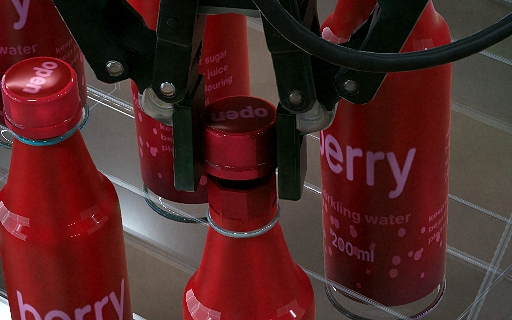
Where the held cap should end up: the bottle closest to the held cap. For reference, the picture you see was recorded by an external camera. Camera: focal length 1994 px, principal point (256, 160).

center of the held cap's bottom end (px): (240, 157)
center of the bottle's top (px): (241, 171)
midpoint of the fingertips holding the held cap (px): (239, 177)
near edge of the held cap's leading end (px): (242, 180)
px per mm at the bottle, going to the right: 2.9
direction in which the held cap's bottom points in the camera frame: [0.02, 0.84, 0.53]
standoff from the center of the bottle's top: 6 mm
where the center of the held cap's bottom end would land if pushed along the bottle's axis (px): (241, 170)
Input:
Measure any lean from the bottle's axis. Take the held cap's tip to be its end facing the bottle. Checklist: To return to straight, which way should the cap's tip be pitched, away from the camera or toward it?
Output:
The tip should be pitched 7° away from the camera.
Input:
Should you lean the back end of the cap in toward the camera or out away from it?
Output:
toward
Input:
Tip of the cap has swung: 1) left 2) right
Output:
1
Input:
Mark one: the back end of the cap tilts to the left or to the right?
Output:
right
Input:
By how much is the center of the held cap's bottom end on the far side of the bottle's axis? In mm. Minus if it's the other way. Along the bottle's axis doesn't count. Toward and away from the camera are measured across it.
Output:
+1
